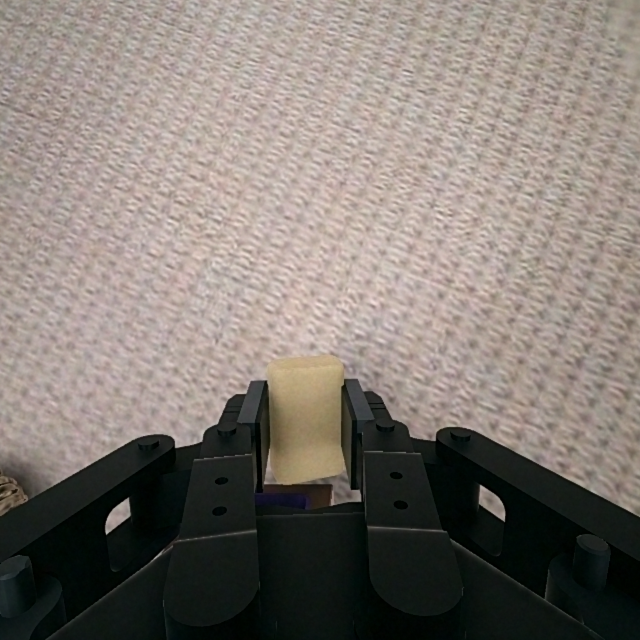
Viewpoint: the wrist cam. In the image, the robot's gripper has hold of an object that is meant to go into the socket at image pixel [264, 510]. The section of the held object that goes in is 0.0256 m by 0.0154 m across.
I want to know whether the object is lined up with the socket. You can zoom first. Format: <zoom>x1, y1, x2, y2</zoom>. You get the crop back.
<zoom>170, 330, 450, 610</zoom>
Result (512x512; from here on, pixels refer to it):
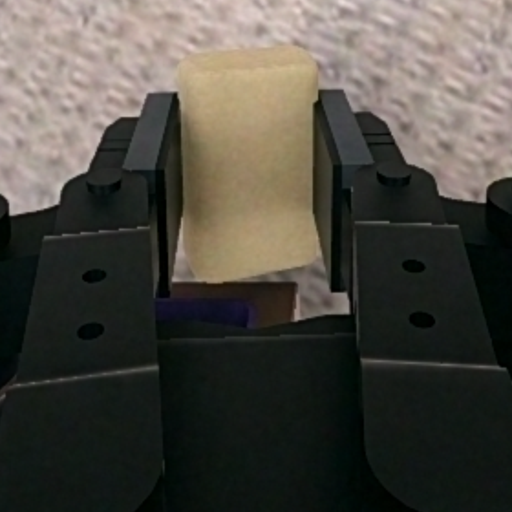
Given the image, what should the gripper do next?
Tilt the object's tail end 3.2° to the left, pivoting on its leading end. Twist it 23.1° clockwise, as seen from its tail end. Shift the object 16.1 mm to the left and 10.8 mm toward the viewer. Then push it straight in.
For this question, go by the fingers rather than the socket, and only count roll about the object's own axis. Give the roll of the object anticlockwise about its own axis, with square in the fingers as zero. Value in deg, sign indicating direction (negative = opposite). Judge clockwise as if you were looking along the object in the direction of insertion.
+14.9
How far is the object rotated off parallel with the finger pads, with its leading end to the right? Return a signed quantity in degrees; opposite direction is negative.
0.0
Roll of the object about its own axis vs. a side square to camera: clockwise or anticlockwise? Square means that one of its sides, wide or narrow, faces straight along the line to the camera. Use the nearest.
Anticlockwise
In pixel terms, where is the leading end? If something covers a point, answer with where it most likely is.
(250, 257)
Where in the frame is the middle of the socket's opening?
(171, 329)
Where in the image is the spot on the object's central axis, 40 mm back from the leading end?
(248, 66)
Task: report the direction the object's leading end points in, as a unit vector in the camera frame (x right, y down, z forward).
[0.00, 0.98, 0.22]
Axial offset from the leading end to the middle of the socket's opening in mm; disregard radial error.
6.2 mm
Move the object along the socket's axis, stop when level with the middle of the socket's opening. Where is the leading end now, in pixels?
(252, 285)
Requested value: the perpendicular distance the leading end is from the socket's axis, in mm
19.4 mm
